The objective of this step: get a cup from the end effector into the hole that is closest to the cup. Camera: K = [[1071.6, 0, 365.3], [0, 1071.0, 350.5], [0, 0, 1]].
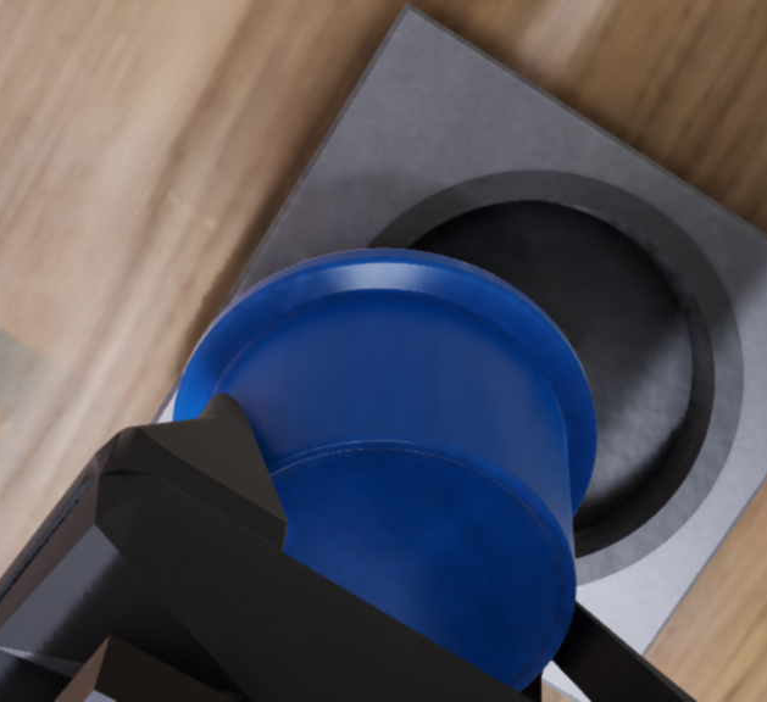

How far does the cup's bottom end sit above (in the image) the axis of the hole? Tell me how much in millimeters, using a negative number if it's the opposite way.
-5.2

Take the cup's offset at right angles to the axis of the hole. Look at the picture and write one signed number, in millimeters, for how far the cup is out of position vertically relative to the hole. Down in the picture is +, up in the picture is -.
+5.2 mm

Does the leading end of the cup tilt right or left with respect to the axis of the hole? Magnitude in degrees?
1° right

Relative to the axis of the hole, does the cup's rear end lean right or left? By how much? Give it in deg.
1° left

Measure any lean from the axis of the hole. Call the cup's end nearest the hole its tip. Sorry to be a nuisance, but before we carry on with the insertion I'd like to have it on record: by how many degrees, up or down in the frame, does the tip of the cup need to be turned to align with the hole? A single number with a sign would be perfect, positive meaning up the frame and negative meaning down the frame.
-22°

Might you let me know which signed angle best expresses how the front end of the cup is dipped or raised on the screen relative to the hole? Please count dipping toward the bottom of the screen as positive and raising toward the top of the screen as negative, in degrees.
-22°

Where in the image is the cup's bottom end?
(383,438)

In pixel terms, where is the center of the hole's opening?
(529,386)

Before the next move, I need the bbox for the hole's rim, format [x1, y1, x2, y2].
[344, 199, 714, 565]

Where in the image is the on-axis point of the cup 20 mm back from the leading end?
(382,500)

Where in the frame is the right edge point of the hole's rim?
(714,386)

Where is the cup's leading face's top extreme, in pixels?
(382,246)

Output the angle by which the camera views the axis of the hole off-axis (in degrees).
13

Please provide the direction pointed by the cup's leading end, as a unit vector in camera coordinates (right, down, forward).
[0.03, -0.49, 0.87]

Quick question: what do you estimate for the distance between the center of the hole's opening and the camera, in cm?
24.2 cm

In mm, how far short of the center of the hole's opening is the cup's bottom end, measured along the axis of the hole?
Hard to tell from nearly end-on: about 14 to 40 mm. A look from the side would help.

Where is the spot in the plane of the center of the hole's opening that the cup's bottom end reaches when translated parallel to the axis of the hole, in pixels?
(382,409)

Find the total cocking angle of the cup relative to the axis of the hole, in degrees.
22
